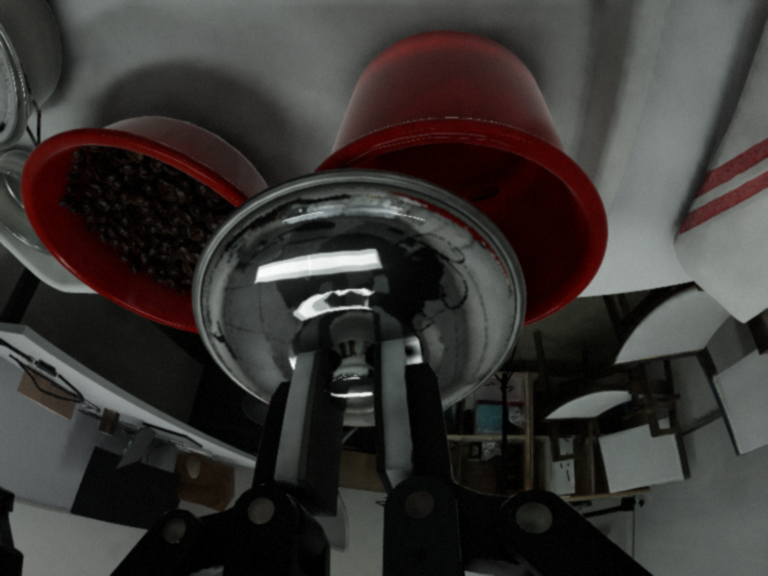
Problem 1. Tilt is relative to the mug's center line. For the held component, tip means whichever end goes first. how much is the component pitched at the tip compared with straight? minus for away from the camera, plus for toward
-19°
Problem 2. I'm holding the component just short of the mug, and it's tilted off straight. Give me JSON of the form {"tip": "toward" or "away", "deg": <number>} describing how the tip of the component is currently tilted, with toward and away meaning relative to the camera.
{"tip": "away", "deg": 19}
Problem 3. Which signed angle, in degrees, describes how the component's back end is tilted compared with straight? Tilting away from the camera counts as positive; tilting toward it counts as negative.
-19°
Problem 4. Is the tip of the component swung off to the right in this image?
No.
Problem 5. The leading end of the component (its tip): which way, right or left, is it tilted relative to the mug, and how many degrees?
Left, 7°
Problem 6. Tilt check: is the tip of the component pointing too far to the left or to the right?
left
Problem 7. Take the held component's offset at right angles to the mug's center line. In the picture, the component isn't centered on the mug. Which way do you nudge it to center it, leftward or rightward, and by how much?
Rightward, 23.8 mm
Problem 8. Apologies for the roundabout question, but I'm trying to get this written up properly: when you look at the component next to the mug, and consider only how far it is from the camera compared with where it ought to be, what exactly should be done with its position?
Move it closer to the camera
